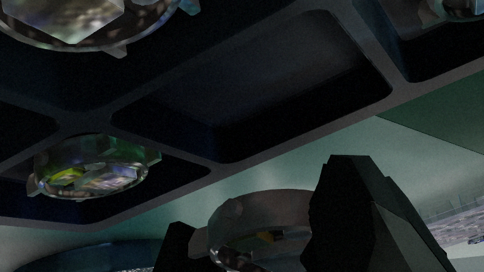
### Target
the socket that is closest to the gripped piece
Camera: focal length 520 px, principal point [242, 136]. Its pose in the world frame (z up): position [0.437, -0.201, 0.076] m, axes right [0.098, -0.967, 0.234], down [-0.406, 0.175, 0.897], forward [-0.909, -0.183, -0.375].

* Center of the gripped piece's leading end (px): [281, 218]
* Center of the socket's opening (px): [263, 105]
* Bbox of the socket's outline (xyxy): [99, 2, 396, 165]
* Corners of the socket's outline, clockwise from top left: [99, 120], [322, 2], [396, 93], [228, 165]
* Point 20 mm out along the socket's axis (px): [281, 172]
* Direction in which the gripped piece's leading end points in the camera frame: [-0.01, -0.84, 0.55]
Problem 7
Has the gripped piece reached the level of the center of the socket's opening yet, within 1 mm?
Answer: No
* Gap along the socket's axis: 32.2 mm
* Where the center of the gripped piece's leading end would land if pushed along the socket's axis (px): [250, 106]
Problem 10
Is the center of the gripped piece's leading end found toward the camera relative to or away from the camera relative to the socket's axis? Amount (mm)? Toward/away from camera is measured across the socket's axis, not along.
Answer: 1.6 mm toward
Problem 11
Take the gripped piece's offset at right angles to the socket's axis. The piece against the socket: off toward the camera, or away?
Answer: toward the camera
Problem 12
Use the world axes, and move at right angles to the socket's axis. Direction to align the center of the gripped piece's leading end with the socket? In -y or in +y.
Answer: -y
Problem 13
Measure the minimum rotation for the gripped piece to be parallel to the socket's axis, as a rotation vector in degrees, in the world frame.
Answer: [14, -9, 0]
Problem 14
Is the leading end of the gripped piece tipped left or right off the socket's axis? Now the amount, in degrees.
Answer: 11° right
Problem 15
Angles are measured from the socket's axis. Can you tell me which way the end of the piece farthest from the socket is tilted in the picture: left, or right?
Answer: Left
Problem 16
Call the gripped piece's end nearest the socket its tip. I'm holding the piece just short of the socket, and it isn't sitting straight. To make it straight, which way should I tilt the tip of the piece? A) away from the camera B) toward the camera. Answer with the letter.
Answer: B
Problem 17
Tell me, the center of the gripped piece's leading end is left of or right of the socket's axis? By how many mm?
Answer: 3.4 mm left
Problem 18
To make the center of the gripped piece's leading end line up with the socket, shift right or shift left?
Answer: Right
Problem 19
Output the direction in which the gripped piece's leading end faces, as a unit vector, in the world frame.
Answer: [-0.16, -0.24, -0.96]
